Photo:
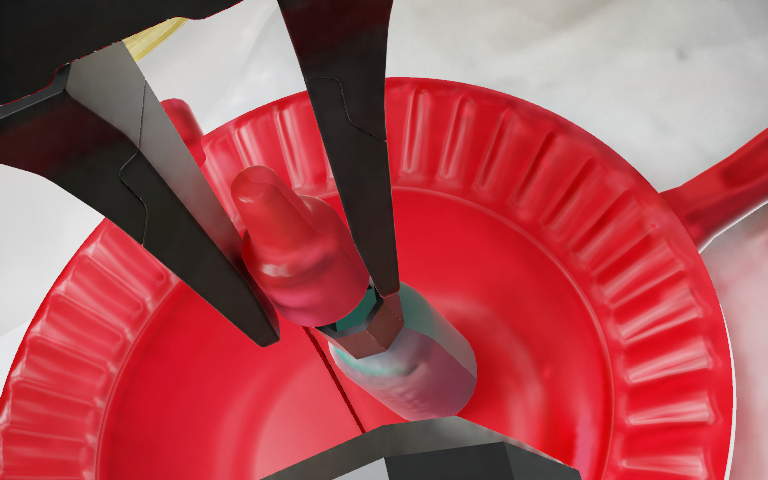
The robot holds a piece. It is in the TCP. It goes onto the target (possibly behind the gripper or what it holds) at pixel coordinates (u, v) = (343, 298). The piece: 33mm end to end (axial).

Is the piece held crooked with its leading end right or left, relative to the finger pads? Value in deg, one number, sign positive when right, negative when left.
1
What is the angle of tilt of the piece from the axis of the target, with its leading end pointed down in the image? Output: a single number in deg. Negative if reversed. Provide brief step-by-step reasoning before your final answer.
Leading end at (321, 283)
30 mm back along its center line: (264, 191)
If it were straight, that would be at (259, 224)
The difference has a component of 34.0 px up in the image
At about 5.08 px/mm, that's 34.0 / 5.08 = 6.7 mm
Its tail end leans asin(6.7 / 30) = 13° that way, so its leading end points down in the image
So: 13
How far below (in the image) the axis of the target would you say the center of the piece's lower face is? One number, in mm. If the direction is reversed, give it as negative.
-1.7
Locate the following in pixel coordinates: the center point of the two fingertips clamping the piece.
(335, 305)
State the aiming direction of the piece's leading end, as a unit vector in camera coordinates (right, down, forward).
[0.31, 0.57, 0.76]
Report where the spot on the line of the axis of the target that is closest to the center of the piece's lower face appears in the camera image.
(334, 289)
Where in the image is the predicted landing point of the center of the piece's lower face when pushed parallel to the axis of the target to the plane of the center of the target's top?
(330, 292)
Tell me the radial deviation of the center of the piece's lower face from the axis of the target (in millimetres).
3.2
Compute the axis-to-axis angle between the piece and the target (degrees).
13
